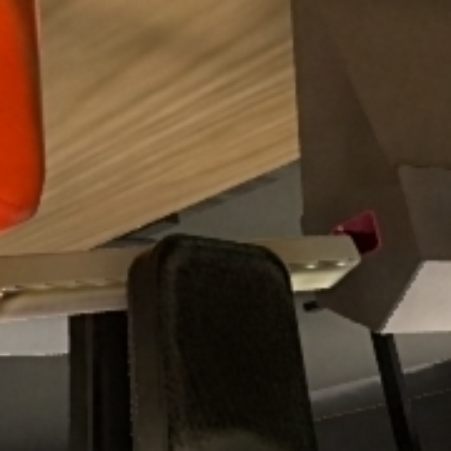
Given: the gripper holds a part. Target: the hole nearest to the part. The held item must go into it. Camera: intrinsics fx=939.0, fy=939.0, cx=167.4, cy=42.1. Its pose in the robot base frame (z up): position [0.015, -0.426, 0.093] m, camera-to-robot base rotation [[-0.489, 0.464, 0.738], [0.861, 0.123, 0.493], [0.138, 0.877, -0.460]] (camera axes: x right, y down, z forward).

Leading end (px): (339, 260)

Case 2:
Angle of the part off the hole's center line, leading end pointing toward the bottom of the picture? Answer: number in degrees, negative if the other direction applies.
-4

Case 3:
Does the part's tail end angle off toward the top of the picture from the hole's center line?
No

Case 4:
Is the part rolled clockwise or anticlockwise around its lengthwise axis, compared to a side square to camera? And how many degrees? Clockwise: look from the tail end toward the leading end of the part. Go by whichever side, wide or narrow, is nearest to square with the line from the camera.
26° anticlockwise
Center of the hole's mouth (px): (355, 238)

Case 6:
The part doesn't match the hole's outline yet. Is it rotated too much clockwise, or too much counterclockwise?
It's rotated too much counterclockwise.

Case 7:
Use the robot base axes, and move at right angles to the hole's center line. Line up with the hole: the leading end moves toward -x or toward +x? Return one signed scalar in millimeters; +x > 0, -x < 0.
-1
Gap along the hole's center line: 3 mm

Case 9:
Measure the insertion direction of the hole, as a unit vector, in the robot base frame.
[0.00, 1.00, 0.00]
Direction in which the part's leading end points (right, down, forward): [0.82, 0.07, 0.56]
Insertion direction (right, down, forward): [0.86, 0.12, 0.49]

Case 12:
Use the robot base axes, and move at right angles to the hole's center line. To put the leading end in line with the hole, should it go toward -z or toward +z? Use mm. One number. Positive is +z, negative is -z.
-3
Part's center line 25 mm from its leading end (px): (211, 271)

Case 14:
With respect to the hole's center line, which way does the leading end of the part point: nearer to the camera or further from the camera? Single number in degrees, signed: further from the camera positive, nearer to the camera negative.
4

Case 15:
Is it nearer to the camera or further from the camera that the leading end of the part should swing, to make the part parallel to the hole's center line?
Nearer

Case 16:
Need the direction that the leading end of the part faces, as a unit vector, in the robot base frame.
[0.04, 1.00, -0.08]
